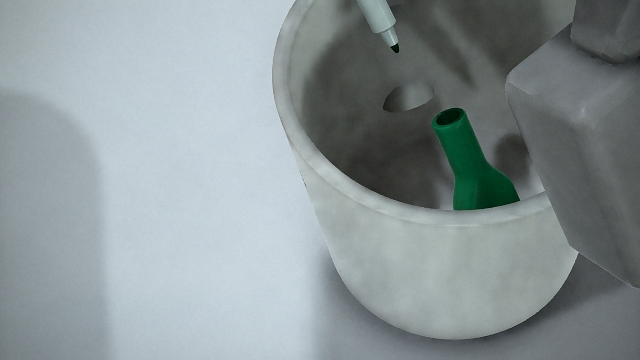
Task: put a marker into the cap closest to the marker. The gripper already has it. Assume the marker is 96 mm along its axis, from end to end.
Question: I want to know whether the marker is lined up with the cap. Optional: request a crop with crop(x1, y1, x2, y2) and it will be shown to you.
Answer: crop(280, 0, 540, 260)
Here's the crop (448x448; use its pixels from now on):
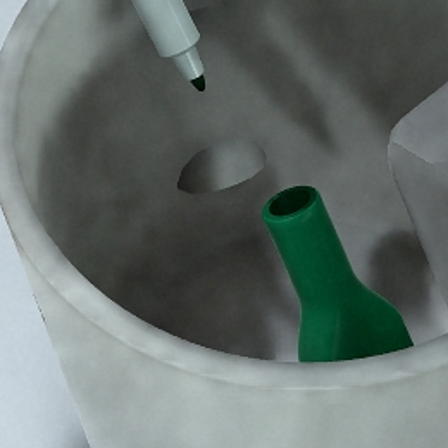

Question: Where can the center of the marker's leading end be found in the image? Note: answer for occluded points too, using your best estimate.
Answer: (203, 91)

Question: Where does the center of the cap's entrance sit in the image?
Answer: (289, 202)

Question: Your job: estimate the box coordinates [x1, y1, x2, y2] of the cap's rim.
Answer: [269, 189, 310, 216]

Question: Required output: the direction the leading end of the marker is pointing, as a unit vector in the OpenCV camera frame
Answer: [0.45, 0.82, 0.36]

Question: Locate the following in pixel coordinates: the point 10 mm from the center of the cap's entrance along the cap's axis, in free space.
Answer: (267, 153)

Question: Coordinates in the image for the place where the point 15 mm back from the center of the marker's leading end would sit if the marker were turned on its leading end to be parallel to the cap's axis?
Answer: (167, 11)

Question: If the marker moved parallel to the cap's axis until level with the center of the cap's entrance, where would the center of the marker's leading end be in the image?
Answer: (264, 227)

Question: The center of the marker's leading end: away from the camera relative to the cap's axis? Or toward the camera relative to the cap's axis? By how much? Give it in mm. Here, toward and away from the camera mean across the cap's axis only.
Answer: Toward, 4.1 mm

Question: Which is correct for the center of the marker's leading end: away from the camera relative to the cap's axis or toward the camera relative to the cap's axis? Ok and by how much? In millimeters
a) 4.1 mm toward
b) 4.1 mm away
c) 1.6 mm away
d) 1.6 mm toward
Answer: a

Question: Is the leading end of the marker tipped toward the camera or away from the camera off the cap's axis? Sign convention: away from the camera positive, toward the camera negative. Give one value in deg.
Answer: -8

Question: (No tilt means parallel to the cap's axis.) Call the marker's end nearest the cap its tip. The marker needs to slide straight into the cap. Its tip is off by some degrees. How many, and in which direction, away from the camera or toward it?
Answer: 8 degrees, toward the camera.
